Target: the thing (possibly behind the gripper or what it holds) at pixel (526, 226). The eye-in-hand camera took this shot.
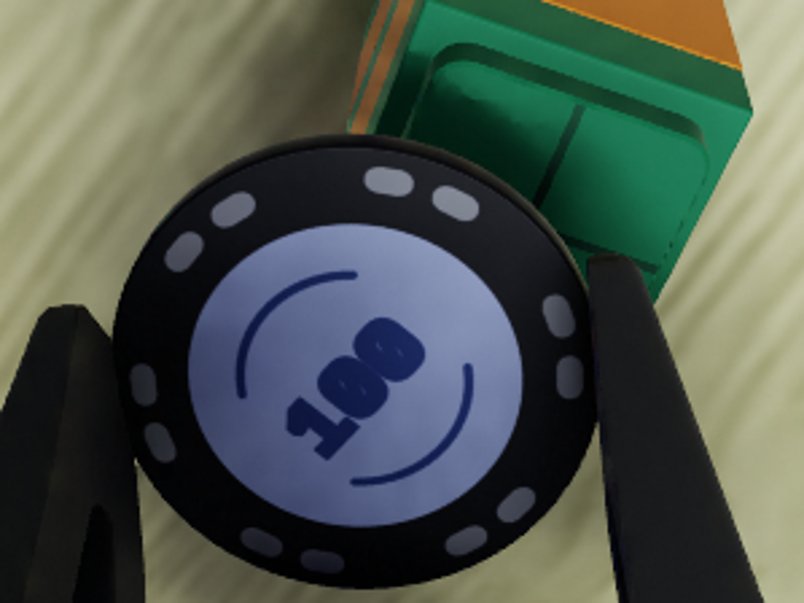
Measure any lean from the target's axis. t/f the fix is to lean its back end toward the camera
false
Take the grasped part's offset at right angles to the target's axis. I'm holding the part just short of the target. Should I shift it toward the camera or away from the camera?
I should shift it toward the camera.
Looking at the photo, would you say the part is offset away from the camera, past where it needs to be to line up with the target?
Yes
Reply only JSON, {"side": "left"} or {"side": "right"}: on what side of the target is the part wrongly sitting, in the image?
{"side": "left"}
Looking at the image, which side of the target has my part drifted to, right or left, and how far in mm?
Left, 14.0 mm
